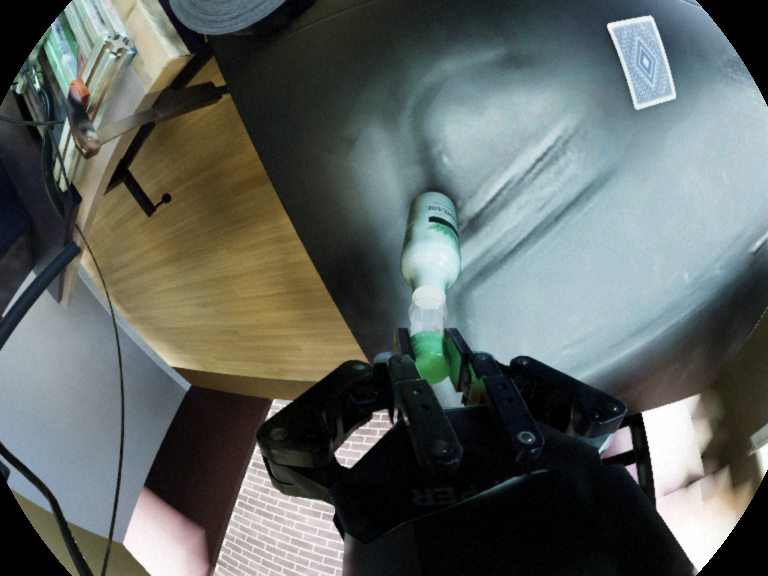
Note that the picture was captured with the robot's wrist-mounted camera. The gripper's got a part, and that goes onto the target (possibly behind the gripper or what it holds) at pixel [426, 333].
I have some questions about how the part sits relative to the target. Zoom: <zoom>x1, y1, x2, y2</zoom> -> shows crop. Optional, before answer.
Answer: <zoom>370, 290, 470, 390</zoom>
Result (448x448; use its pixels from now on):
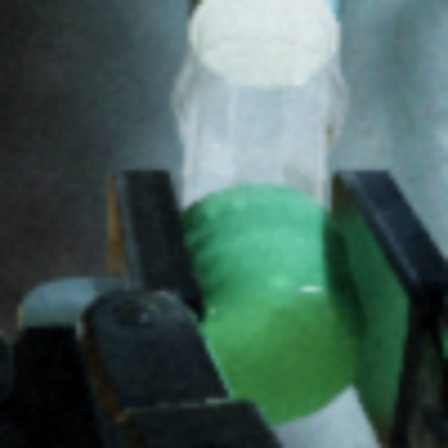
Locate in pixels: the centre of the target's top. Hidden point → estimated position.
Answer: (253, 196)
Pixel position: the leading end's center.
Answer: (246, 259)
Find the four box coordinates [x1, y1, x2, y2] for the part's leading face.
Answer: [151, 182, 340, 329]
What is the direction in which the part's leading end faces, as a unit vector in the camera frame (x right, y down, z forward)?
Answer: [-0.04, -0.47, 0.88]
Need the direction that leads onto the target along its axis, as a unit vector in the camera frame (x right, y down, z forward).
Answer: [0.15, -0.67, 0.73]
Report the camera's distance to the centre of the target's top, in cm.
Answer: 18.0 cm
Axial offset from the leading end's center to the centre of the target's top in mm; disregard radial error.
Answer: 11.0 mm
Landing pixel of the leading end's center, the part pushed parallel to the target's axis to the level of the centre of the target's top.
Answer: (251, 194)
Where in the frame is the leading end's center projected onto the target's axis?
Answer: (248, 260)
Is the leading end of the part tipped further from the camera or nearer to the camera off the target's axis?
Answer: further
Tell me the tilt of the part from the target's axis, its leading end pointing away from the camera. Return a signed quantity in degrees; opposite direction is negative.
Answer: 14
